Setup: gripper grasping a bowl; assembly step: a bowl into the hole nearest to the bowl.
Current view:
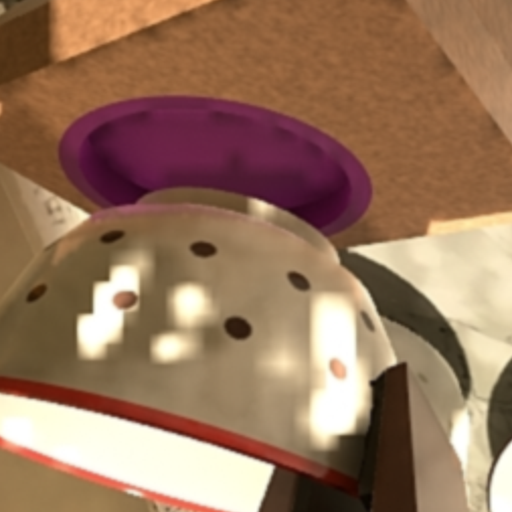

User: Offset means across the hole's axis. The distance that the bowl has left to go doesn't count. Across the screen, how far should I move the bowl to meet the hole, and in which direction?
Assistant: 8 mm to the left

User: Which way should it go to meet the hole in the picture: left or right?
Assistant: Left

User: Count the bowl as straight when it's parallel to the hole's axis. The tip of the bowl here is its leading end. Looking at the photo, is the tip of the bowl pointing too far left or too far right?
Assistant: It's pointing too far right.

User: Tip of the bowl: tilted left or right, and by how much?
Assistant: Right by 7°

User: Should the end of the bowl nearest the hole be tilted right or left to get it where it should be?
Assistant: left

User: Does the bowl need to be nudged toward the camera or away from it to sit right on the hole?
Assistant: Away from it
